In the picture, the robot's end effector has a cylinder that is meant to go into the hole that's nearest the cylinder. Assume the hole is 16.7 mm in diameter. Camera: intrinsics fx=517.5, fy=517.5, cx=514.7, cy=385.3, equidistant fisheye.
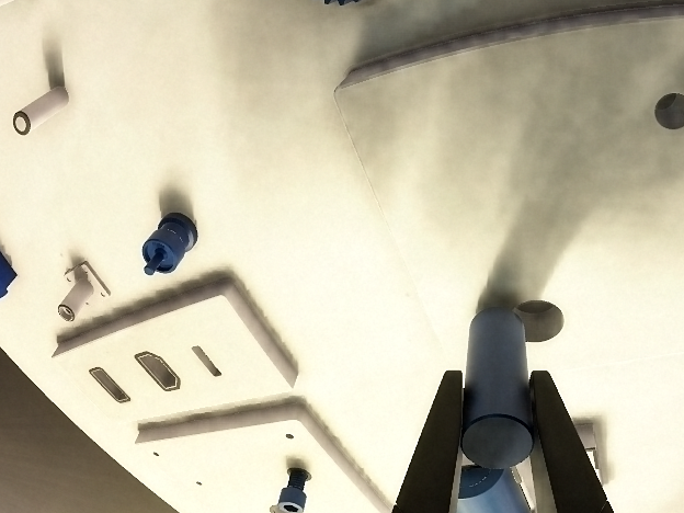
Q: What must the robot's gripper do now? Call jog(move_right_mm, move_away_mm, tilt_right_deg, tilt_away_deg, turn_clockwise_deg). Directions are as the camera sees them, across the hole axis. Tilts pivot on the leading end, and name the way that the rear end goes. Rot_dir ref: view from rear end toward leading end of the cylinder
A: jog(11.6, 0.4, -1, 13, 0)
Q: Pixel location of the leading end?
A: [496, 330]
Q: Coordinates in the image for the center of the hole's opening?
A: [536, 322]
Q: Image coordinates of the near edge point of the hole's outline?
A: [536, 300]
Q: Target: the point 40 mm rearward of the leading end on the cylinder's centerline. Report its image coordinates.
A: [497, 417]
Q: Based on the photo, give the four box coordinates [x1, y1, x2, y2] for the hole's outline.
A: [507, 300, 564, 342]
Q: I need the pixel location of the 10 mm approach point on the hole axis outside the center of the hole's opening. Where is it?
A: [537, 345]
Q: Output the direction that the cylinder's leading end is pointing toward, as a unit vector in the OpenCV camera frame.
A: [-0.03, -0.58, 0.81]
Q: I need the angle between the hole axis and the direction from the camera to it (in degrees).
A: 42°
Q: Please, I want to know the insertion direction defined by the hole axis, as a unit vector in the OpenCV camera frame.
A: [-0.01, -0.76, 0.66]
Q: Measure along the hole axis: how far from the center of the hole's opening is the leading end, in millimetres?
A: 3.7 mm
